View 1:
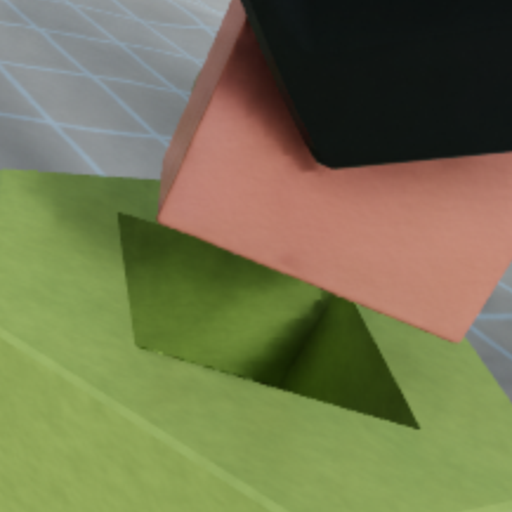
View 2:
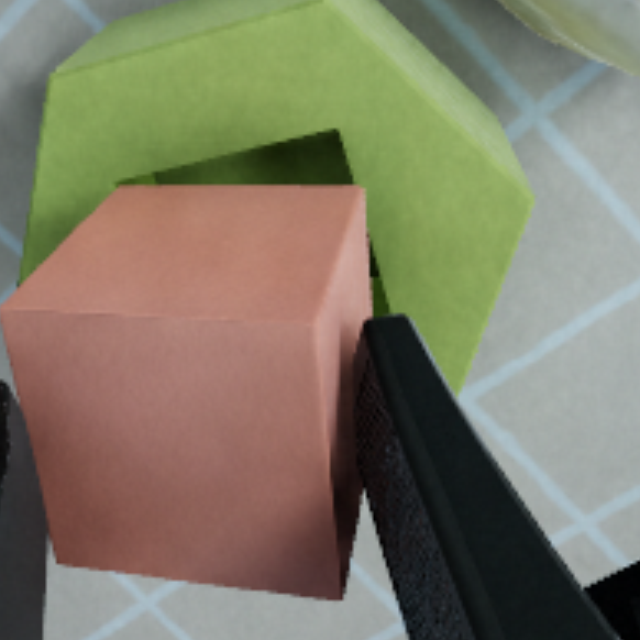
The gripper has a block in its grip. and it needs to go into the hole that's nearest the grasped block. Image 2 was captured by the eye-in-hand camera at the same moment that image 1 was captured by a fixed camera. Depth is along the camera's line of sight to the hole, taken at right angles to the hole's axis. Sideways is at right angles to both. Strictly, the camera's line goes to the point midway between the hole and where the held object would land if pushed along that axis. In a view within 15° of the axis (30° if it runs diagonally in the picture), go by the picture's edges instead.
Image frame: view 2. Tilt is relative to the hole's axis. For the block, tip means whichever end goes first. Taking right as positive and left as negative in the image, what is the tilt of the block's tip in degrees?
8°
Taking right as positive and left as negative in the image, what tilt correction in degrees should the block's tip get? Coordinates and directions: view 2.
-8°
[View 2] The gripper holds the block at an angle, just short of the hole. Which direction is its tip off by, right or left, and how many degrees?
Right, 8 degrees
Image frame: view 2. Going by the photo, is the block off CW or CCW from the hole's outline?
It's off 11° CW.
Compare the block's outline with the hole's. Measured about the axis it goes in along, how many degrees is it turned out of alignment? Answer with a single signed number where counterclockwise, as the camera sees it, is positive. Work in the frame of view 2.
-11 degrees
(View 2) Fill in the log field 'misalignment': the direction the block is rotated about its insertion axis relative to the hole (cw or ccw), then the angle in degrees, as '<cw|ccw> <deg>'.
cw 11
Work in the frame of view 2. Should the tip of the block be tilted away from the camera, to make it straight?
Yes
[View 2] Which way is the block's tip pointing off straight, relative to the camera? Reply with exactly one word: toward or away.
toward
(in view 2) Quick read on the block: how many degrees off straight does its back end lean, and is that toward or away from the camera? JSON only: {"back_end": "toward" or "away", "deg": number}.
{"back_end": "away", "deg": 2}
